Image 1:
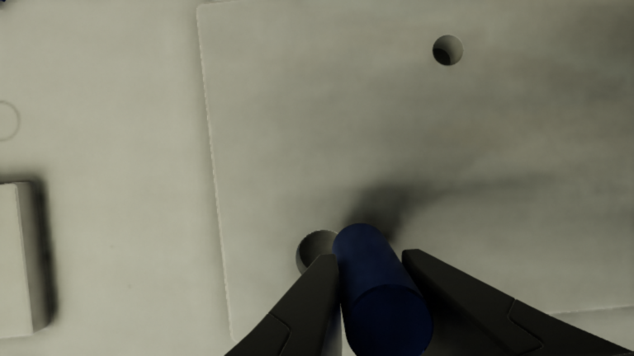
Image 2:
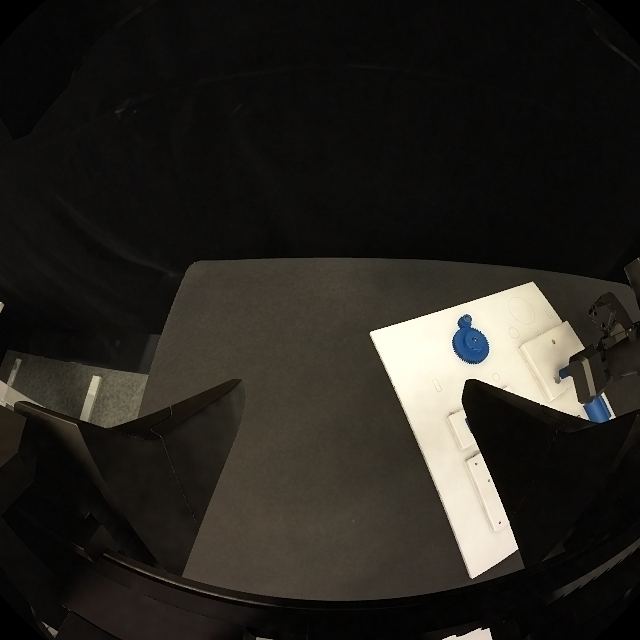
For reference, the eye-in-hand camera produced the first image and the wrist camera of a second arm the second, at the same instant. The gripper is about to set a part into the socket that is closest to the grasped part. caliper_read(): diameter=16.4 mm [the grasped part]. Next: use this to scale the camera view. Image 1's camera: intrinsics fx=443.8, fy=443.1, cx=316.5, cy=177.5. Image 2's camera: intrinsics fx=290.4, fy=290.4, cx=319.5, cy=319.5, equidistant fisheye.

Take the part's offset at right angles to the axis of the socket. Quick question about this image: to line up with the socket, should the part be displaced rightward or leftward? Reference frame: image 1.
It should be displaced leftward.
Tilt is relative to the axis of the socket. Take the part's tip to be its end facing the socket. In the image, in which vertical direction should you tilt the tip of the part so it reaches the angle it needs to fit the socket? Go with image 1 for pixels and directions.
Down
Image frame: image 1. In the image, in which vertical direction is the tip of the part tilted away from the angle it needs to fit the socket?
Up
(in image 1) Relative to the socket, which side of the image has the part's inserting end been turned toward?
Left
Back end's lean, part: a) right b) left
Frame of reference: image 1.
a
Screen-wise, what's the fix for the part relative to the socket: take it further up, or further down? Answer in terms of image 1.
Take it further down on the screen.
